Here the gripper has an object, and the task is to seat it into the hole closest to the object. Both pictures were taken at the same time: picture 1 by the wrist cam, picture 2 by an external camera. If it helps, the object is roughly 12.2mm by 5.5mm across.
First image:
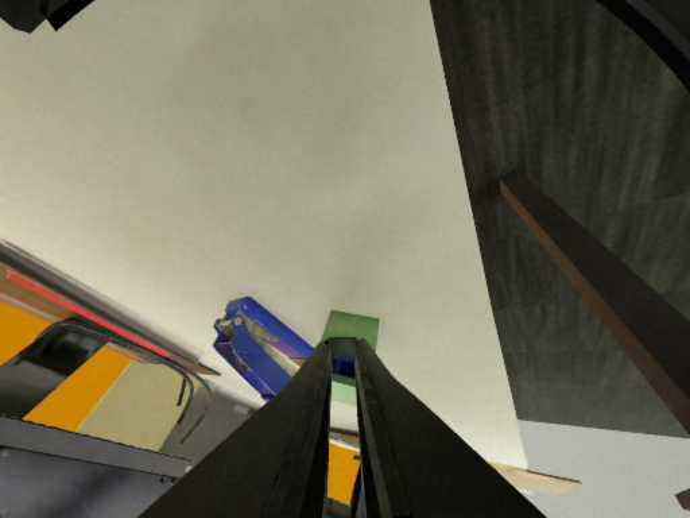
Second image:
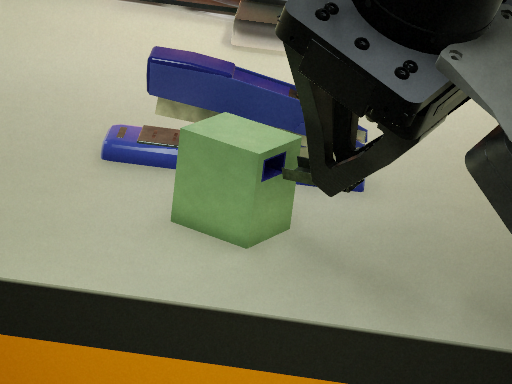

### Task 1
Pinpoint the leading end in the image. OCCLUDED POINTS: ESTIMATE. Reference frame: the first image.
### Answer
[343, 363]

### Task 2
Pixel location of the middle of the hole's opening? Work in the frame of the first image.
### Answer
[349, 367]

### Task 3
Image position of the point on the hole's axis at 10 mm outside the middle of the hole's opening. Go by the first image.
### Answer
[348, 360]

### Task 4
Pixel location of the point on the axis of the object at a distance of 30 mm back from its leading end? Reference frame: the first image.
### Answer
[342, 346]

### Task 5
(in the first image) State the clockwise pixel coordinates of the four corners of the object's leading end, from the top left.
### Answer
[332, 358], [354, 358], [355, 369], [332, 369]

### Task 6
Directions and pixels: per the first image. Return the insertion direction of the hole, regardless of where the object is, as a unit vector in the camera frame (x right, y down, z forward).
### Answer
[0.03, 0.74, 0.67]

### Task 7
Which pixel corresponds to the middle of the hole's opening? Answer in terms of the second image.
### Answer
[273, 166]

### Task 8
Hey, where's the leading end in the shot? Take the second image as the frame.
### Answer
[290, 167]

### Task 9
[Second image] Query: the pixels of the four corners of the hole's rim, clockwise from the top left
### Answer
[265, 161], [284, 153], [282, 171], [262, 180]

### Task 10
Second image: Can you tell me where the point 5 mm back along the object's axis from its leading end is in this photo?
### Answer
[299, 169]

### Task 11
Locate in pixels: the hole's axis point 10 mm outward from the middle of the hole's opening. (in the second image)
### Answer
[293, 173]

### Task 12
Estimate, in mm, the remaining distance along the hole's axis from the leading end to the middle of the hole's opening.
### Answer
7 mm

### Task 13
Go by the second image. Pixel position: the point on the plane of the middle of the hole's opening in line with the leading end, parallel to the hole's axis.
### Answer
[277, 163]

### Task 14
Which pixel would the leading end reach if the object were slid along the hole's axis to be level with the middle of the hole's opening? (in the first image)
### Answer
[344, 368]

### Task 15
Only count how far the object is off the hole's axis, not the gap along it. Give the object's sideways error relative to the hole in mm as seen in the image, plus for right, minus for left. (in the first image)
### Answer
-3 mm

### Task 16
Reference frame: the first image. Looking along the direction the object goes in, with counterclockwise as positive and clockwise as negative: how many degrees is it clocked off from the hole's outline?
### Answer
13°

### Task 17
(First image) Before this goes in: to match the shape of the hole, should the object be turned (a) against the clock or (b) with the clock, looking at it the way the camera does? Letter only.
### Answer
b

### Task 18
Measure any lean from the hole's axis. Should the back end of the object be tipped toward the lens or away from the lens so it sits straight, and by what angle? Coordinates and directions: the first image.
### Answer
Away from the lens, 8°

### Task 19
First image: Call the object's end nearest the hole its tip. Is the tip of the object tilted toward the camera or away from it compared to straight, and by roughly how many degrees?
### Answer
Away from the camera, 8°

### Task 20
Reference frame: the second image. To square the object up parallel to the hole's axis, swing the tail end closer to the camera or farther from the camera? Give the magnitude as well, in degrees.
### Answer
Farther, 6 degrees

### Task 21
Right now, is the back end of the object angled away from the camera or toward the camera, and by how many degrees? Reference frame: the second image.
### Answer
Toward the camera, 6 degrees
